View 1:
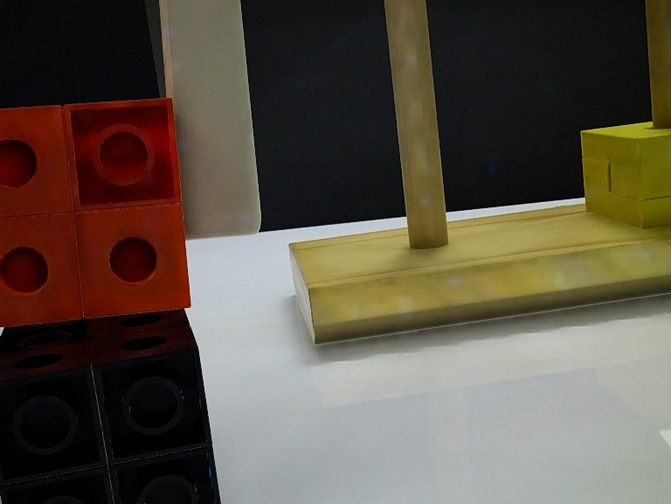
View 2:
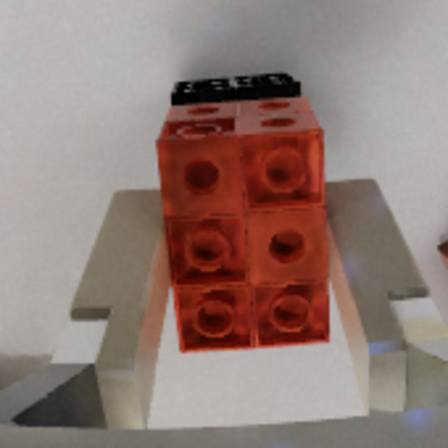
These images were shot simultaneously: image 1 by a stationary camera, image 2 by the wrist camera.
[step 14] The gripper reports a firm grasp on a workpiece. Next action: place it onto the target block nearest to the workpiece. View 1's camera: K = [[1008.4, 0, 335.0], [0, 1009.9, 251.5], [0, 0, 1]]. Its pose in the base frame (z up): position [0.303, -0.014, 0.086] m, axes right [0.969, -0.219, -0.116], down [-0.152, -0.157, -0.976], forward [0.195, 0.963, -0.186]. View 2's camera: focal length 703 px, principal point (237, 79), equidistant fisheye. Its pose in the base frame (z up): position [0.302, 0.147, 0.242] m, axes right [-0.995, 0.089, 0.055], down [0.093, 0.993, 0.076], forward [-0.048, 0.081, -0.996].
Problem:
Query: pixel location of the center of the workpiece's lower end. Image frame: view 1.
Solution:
(90, 301)
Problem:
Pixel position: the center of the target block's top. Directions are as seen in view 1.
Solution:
(92, 328)
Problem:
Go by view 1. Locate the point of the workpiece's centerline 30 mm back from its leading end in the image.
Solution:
(76, 156)
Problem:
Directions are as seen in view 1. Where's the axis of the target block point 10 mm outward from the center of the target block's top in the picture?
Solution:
(85, 281)
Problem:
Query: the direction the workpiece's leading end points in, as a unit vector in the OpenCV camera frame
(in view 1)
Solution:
[0.08, 0.99, 0.08]
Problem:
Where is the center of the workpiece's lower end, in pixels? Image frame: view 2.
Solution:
(245, 196)
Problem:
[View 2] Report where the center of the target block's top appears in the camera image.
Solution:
(244, 181)
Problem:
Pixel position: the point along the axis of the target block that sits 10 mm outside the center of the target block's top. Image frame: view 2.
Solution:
(246, 189)
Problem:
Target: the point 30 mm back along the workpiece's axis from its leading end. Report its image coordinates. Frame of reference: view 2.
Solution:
(247, 236)
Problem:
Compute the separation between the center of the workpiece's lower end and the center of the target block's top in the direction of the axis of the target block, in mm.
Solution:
5.1 mm
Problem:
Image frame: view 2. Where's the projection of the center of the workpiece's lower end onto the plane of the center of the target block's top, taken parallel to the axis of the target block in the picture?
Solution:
(244, 192)
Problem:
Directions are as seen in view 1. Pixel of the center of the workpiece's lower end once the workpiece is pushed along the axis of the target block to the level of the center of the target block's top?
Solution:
(94, 324)
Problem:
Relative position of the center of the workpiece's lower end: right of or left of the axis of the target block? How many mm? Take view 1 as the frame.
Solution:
right, 0.5 mm
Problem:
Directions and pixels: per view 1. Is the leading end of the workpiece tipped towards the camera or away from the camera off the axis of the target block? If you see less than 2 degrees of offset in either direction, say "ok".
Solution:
towards
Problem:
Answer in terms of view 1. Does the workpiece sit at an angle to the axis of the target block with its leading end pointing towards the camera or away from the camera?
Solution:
towards
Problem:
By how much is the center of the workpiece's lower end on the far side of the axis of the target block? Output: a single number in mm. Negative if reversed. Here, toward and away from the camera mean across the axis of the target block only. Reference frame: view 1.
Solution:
3.2
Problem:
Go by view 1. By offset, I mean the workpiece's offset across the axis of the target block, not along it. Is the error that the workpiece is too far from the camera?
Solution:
Yes
